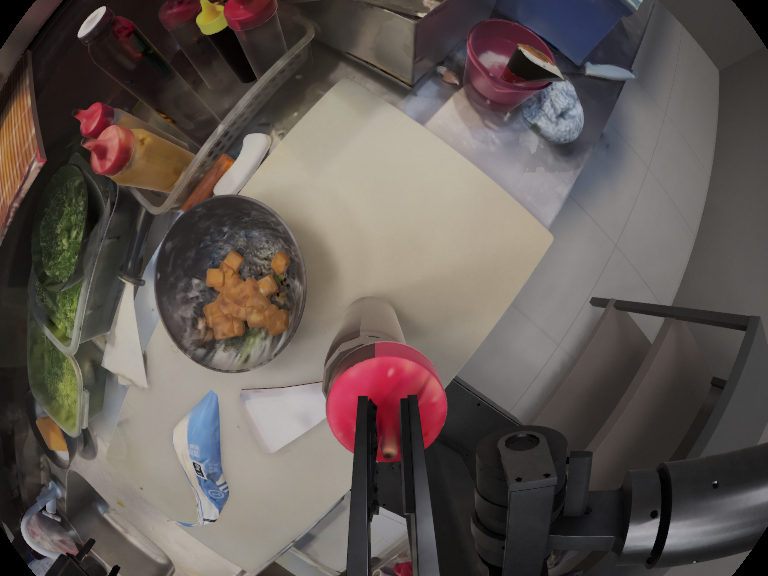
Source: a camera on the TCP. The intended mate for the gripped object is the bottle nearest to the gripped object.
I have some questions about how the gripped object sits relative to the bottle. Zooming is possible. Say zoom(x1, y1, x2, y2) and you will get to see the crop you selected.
zoom(320, 320, 510, 510)
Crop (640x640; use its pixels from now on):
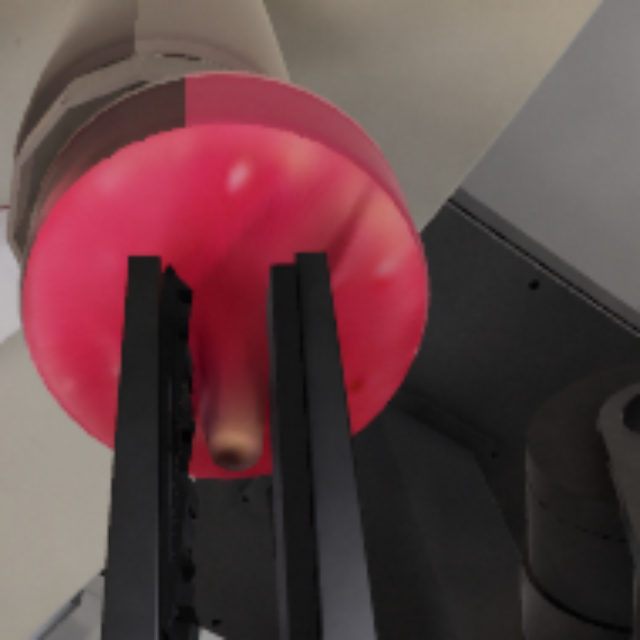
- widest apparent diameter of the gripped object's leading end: 380 px
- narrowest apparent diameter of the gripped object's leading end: 344 px
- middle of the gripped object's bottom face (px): [220, 255]
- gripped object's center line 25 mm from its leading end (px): [225, 324]
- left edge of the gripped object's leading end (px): [28, 252]
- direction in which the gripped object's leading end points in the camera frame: [-0.02, -0.05, 1.00]
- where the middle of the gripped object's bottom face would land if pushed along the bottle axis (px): [217, 219]
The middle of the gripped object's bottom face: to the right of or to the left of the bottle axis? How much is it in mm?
9.9 mm right
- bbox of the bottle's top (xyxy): [5, 75, 315, 360]
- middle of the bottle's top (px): [160, 224]
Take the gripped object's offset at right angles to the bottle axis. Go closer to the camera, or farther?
Farther.
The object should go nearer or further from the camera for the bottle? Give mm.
Further, 1.0 mm.
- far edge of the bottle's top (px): [162, 361]
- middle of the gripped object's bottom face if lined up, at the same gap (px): [158, 261]
